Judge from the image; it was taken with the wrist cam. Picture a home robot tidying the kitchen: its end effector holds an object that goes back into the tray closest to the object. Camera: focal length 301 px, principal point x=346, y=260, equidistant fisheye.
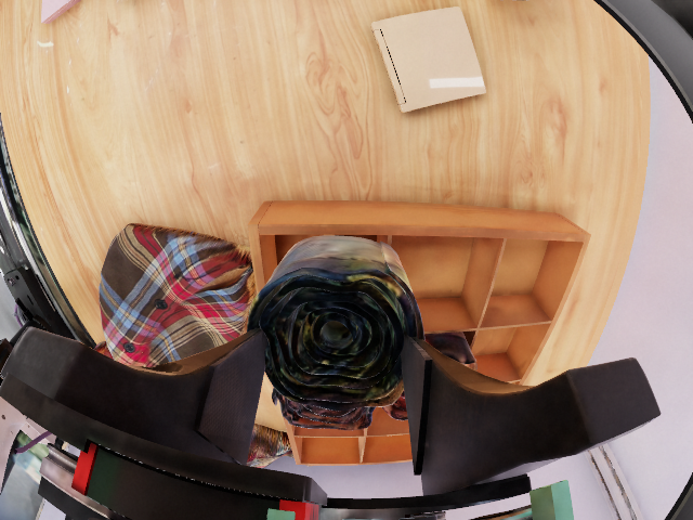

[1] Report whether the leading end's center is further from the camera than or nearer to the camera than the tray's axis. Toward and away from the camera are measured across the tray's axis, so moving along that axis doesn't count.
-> nearer
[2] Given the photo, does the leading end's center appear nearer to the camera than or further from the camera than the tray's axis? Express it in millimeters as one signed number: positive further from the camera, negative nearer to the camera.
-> -2.9
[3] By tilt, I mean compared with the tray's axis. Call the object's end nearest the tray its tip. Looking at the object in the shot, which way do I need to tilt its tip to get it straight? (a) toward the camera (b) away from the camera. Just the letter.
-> a
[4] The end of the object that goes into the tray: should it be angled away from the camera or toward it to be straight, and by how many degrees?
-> Toward the camera, 9°
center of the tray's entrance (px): x=324, y=289
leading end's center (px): x=341, y=294
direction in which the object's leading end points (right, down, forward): [0.04, -0.33, 0.94]
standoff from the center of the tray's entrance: 10.3 mm
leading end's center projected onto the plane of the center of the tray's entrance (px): x=341, y=286
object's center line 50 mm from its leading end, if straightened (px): x=343, y=350
